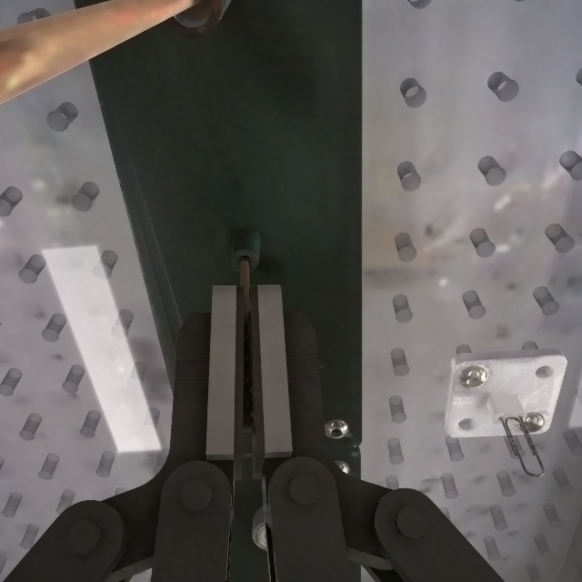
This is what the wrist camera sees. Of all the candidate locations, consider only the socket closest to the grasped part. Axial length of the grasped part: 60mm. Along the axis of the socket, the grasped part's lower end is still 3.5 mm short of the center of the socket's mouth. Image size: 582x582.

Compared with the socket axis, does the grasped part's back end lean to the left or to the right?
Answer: Right
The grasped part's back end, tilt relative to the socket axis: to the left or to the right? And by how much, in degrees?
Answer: Right, 4.7°
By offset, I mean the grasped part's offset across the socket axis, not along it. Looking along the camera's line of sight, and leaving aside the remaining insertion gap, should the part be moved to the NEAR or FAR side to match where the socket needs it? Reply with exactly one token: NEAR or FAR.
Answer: FAR
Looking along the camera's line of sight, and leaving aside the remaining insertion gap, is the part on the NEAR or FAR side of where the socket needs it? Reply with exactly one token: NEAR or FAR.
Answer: NEAR
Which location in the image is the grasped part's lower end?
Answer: [244, 263]
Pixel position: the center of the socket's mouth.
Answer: [244, 261]
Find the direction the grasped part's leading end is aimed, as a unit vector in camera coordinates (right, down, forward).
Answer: [-0.08, -0.57, 0.82]
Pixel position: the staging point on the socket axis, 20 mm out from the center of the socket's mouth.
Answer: [239, 301]
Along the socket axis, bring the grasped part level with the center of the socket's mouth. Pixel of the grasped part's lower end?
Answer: [245, 257]
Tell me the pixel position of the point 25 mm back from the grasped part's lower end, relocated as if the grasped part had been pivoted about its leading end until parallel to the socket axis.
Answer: [237, 316]
